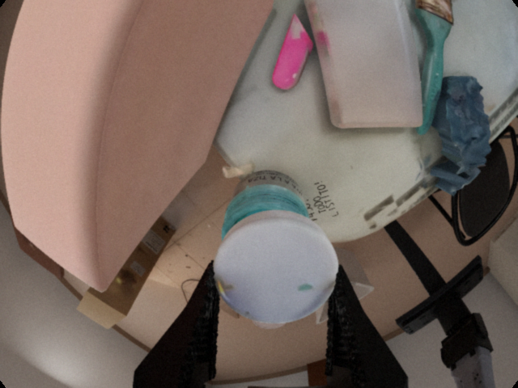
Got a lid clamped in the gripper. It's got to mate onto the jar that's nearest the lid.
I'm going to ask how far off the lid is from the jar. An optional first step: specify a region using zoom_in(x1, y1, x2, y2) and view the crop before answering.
zoom_in(190, 160, 370, 340)
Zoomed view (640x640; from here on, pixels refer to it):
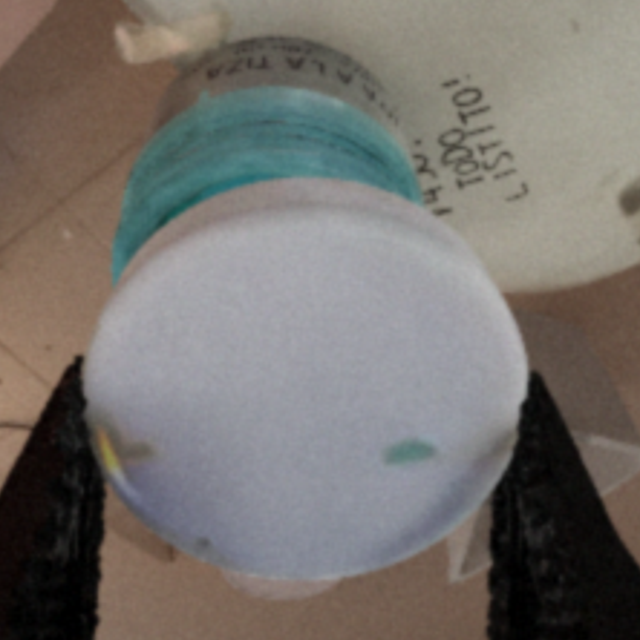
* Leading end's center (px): [304, 373]
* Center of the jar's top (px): [271, 302]
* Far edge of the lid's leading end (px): [299, 527]
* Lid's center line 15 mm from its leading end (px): [305, 421]
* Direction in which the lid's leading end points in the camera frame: [0.06, -0.19, 0.98]
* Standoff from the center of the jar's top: 30.1 mm
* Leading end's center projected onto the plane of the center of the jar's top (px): [302, 270]
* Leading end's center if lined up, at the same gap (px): [268, 406]
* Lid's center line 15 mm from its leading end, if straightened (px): [305, 438]
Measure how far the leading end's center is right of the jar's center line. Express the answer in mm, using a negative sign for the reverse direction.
6.0
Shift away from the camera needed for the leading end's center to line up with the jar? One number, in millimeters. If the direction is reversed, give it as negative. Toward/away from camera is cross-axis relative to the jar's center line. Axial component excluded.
8.1
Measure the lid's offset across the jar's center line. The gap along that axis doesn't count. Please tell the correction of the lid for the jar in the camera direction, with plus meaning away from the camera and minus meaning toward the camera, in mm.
+8.1 mm
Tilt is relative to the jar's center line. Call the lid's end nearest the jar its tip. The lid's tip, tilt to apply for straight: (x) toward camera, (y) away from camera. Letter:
x
